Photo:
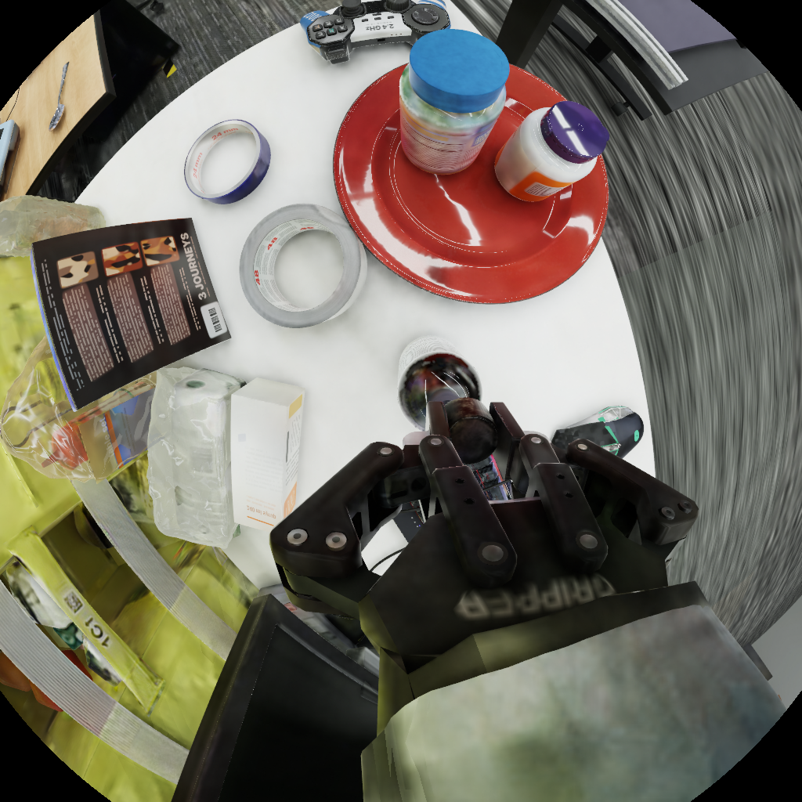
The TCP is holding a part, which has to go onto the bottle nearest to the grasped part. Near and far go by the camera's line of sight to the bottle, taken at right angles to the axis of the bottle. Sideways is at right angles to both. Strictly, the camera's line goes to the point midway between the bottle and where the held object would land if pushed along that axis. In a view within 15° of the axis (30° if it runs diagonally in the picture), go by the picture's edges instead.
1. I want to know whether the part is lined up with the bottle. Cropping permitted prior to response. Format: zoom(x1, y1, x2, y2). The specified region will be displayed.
zoom(410, 350, 520, 460)
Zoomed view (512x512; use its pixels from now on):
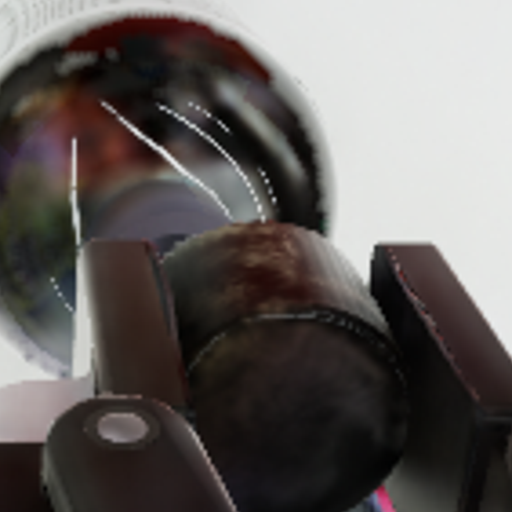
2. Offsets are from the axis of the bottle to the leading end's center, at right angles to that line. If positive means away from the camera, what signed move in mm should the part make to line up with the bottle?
+3.6 mm
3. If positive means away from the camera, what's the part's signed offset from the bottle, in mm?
-3.6 mm
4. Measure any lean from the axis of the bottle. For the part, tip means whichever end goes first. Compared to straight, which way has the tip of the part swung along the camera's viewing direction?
Toward the camera
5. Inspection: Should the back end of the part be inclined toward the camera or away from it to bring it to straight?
The back end should be inclined 6° toward the camera.
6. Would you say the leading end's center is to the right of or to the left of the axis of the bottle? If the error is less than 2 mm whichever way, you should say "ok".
Right
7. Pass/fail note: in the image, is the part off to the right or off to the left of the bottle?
Off to the right
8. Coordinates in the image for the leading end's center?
[250, 332]
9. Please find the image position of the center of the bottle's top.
[178, 297]
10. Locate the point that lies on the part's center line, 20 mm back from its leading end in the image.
[285, 428]
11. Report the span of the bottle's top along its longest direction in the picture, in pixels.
177 px
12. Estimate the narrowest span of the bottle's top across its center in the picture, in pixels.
165 px
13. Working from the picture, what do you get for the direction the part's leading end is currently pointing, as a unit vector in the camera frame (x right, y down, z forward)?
[-0.01, -0.41, 0.91]
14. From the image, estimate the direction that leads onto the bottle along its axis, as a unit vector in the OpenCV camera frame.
[0.00, -0.31, 0.95]
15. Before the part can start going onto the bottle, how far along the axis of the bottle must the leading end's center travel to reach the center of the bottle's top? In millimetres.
26.4 mm
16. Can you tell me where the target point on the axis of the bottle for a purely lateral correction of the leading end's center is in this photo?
[208, 381]
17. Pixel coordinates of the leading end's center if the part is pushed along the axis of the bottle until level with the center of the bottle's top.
[213, 253]
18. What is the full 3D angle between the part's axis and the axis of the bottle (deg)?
6 degrees
